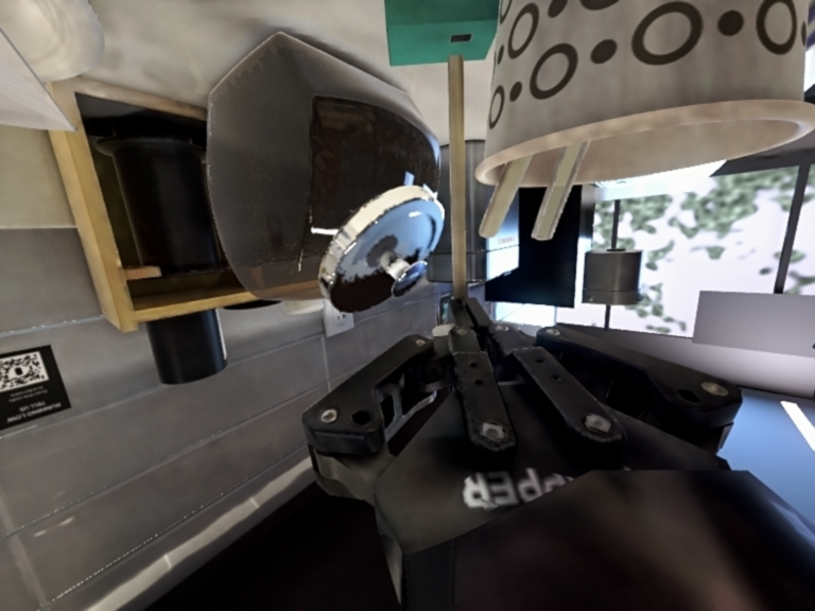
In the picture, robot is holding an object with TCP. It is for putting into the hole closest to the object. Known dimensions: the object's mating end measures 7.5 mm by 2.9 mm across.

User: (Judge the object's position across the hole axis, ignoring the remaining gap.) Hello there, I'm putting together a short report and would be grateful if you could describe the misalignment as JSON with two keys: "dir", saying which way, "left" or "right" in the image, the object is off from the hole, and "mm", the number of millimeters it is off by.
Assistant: {"dir": "left", "mm": 3}
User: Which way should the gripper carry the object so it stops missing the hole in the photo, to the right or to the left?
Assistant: It should carry it to the right.
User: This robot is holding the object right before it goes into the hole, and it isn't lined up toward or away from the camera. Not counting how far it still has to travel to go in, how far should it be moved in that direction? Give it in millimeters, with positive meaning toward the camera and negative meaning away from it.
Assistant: -3 mm
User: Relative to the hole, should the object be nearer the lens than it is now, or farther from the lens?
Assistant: Farther
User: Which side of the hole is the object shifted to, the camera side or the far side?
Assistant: The camera side, 3 mm.
